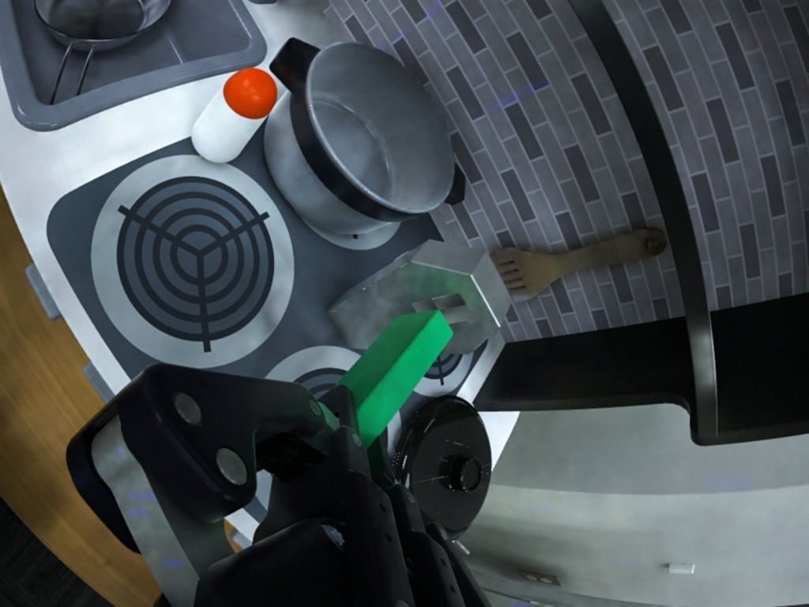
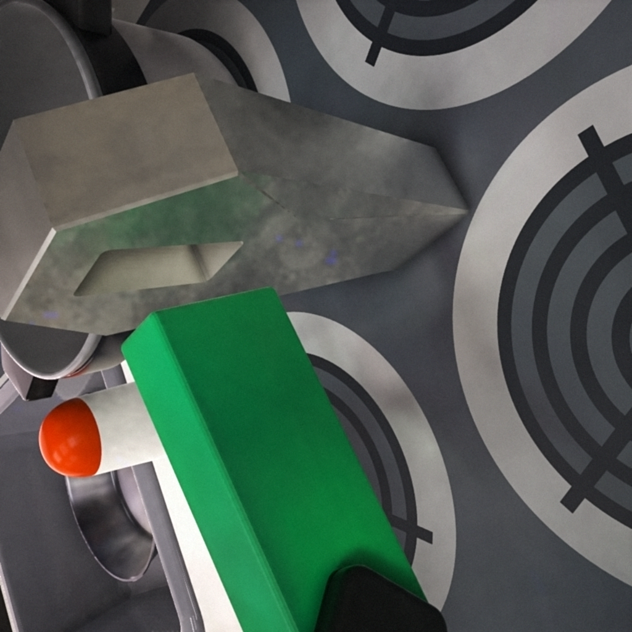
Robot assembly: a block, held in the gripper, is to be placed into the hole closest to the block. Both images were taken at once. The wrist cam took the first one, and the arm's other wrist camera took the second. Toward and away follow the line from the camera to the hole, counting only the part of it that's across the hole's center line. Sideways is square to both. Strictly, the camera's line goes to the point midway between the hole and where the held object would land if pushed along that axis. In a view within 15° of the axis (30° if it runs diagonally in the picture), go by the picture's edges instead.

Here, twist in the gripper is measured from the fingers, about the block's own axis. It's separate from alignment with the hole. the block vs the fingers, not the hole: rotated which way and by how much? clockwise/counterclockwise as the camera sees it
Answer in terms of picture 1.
clockwise, 3°

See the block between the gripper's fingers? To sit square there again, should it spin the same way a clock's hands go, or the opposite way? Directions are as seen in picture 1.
It should spin the opposite way to a clock's hands, by 3°.

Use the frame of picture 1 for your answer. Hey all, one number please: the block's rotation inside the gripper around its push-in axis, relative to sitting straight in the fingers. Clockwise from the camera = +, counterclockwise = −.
3°

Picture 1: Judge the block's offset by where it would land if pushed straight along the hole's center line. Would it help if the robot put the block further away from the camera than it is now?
No

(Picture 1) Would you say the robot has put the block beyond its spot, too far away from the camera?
Yes

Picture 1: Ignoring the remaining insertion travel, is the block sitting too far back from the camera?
Yes.

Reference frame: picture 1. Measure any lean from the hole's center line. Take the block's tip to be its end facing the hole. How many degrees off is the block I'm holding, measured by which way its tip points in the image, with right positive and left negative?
3°

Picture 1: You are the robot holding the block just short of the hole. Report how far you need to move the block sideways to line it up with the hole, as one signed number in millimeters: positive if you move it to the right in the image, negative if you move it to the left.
+3 mm

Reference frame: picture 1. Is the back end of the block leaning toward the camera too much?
No

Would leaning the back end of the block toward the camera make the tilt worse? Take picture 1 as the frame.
No

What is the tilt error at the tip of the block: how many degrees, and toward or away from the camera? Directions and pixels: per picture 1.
3° toward the camera
